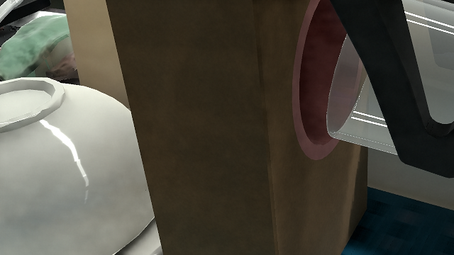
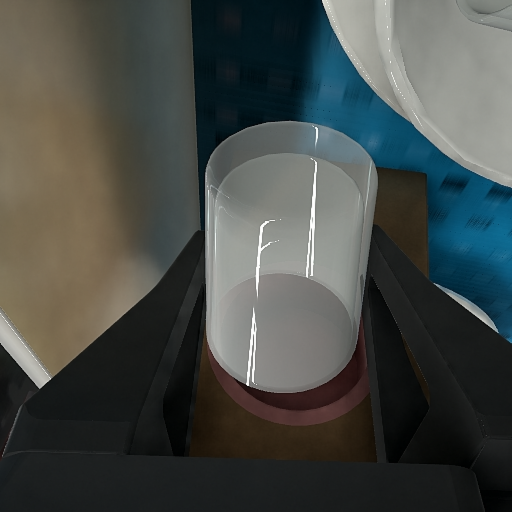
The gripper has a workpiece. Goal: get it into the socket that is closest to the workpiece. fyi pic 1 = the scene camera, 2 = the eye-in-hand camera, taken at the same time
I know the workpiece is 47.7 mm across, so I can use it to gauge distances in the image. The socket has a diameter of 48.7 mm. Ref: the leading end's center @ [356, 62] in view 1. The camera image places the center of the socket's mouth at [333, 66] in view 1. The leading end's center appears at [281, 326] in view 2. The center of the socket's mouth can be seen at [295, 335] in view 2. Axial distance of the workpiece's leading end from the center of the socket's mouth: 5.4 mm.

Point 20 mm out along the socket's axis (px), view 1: [400, 74]
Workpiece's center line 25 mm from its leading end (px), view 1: [440, 85]
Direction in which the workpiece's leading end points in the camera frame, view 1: [-0.86, -0.32, 0.39]
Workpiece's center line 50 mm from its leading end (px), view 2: [289, 206]
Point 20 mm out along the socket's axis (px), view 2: [299, 307]
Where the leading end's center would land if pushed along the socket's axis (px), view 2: [280, 333]
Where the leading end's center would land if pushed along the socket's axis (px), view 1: [339, 60]
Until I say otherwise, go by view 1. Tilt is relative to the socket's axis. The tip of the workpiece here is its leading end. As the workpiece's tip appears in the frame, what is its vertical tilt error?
Tip tilted up
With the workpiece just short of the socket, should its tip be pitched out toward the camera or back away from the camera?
Back away from the camera
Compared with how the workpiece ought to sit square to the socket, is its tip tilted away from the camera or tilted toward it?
Toward it
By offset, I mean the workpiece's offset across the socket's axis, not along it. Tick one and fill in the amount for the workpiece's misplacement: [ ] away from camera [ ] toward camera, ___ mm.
Away from camera, 4.3 mm
